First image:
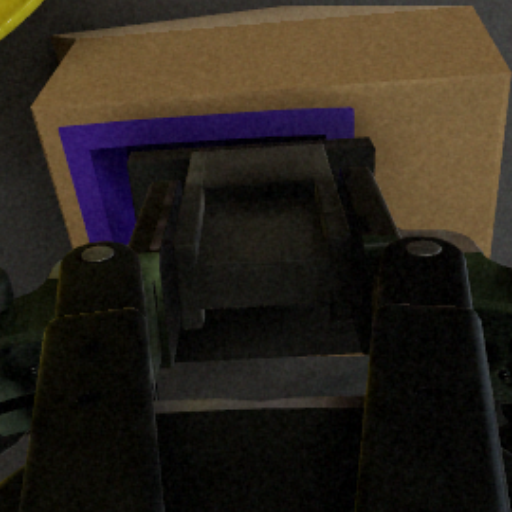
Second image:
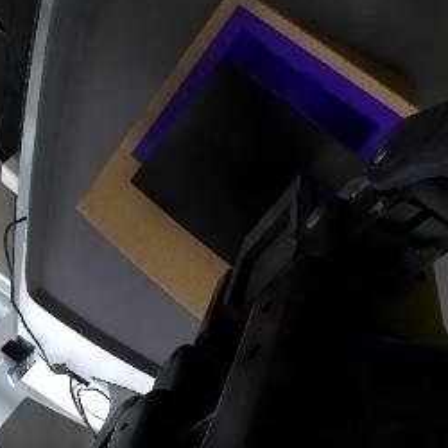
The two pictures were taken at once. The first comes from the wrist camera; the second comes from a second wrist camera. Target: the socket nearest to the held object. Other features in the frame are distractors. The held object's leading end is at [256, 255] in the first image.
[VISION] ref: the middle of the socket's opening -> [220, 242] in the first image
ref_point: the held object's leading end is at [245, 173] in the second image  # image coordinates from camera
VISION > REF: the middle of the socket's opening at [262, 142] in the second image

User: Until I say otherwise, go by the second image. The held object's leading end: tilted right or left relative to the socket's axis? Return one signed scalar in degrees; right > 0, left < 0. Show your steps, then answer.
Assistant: Leading end at [245, 173]
50 mm back along its center line: [219, 226]
If it were straight, that would be at [199, 192]
The difference has a component of 18.8 px right
At about 3.92 px/mm, that's 18.8 / 3.92 = 4.8 mm
Its rear end leans asin(4.8 / 50) = 6° that way, so its leading end points left
Answer: -6
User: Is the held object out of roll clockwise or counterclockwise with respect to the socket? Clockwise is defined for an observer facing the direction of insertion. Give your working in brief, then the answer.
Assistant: Across its leading end, its midline runs from [176, 120] to [314, 223]
Matched to the socket, that would run from [174, 122] to [315, 221]
So it's rolled about 2° clockwise
Answer: Clockwise
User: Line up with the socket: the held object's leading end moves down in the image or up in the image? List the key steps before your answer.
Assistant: Leading end at [245, 173], socket at [262, 142]
Gap along the axis ≈ 10.8 mm
Pushed straight in, it lands at [251, 171]
Its miss has a component of 28.4 px down in the image
Scale that way ≈ 2.68 px/mm
Offset = 28.4 / 2.68 = 10.6 mm
Answer: Up
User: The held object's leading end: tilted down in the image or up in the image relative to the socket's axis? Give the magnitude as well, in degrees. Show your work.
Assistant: Leading end at [245, 173]
50 mm back along its center line: [219, 226]
If it were straight, that would be at [199, 192]
The difference has a component of 33.8 px down in the image
At about 3.93 px/mm, that's 33.8 / 3.93 = 8.6 mm
Its rear end leans asin(8.6 / 50) = 10° that way, so its leading end points up in the image
Answer: Up, 10°
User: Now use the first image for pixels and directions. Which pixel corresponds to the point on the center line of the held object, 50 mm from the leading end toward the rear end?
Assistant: [260, 370]
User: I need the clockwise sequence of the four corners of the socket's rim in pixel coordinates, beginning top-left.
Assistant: [88, 148], [326, 132], [334, 324], [135, 330]
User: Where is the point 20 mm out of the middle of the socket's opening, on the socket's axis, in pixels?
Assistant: [213, 289]
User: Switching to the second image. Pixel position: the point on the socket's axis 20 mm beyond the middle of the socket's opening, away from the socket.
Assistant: [251, 144]
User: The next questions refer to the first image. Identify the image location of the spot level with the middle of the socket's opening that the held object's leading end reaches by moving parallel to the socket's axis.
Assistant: [258, 231]
